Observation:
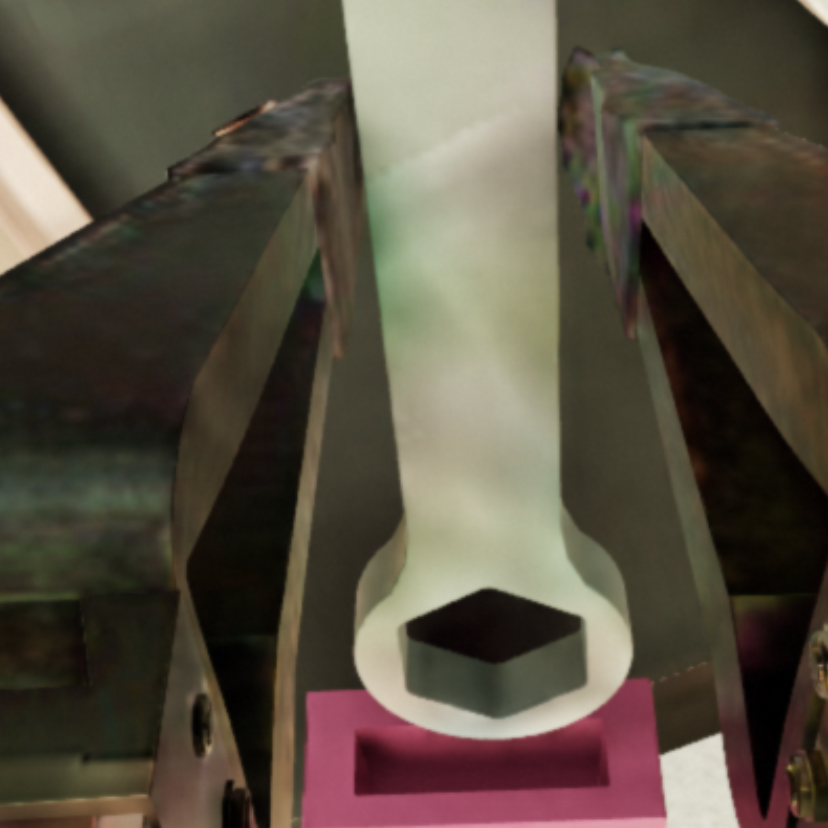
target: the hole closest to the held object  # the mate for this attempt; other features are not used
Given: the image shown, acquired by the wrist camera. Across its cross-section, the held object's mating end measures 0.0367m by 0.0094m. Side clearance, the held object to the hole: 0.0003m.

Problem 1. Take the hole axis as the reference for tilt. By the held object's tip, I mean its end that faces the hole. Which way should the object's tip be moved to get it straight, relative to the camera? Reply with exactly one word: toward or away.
away

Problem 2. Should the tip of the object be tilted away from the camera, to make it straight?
Yes

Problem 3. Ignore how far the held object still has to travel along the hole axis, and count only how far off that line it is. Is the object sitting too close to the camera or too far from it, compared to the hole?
Too far

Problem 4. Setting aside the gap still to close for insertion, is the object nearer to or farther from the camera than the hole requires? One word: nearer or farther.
farther

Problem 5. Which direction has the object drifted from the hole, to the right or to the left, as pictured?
It has drifted to the right.

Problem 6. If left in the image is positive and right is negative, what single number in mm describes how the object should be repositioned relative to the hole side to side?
+3 mm

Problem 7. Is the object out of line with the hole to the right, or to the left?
right
